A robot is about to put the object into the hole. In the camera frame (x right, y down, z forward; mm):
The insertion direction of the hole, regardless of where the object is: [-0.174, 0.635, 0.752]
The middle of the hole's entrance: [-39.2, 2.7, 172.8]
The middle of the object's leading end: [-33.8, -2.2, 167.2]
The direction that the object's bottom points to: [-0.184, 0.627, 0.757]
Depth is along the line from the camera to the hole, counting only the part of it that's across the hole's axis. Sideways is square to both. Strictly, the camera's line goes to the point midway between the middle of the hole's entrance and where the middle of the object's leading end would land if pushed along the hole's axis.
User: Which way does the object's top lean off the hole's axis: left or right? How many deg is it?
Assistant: 1° right
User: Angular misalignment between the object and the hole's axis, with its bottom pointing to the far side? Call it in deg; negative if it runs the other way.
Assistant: 1
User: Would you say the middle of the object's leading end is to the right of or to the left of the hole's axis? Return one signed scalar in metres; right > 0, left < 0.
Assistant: 0.0041
